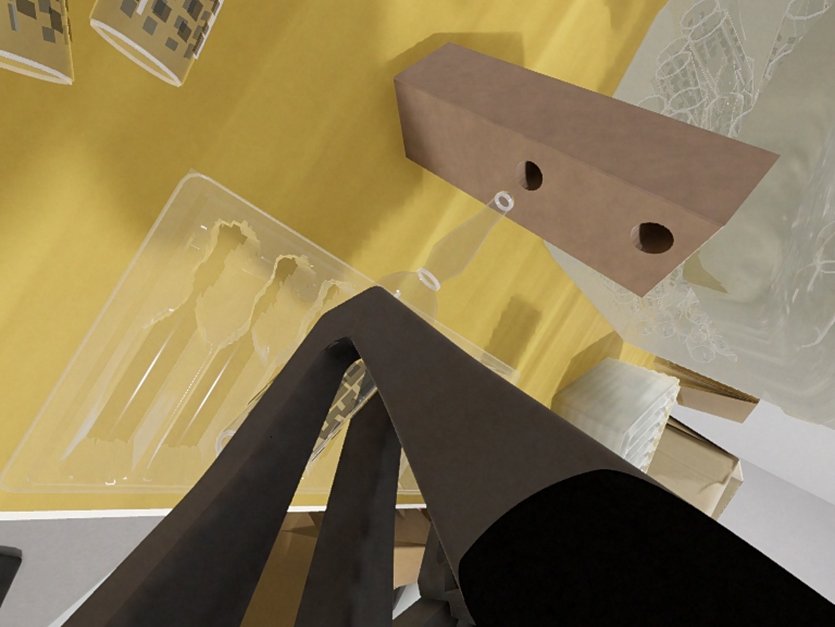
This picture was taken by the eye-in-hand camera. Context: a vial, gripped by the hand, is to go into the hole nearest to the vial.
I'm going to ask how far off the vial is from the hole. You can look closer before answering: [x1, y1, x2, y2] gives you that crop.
[410, 100, 590, 280]
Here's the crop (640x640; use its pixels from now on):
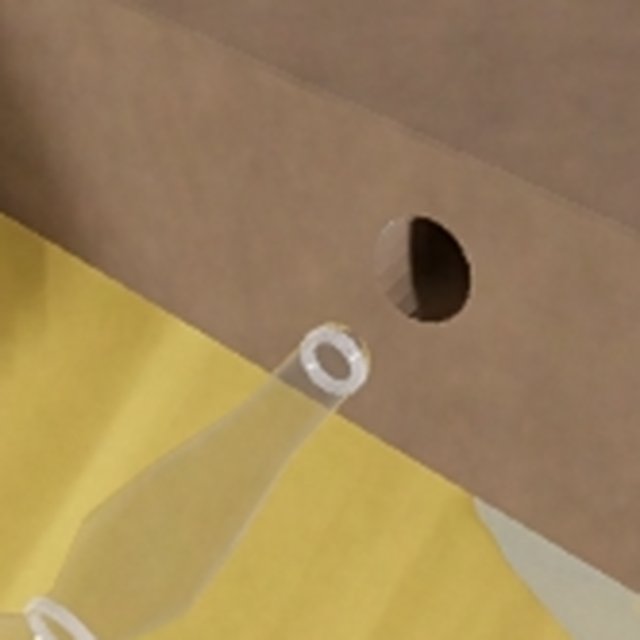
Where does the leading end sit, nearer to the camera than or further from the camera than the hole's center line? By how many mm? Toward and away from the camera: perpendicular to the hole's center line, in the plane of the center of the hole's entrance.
Nearer, 3.9 mm
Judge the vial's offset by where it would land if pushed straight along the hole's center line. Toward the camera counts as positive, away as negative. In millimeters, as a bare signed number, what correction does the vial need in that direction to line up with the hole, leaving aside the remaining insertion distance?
-3.9
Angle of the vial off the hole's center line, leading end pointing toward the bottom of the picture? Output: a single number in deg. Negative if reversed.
-4
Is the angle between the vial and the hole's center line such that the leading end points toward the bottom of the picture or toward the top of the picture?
Up
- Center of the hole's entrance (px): [421, 271]
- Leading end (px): [357, 335]
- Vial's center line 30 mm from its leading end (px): [85, 618]
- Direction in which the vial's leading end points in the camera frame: [0.67, -0.71, 0.22]
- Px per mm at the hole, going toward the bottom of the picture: 12.8
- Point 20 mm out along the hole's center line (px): [252, 419]
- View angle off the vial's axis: 50 degrees
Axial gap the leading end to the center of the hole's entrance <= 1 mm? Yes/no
No
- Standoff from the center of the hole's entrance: 11.7 mm
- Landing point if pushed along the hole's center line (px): [457, 248]
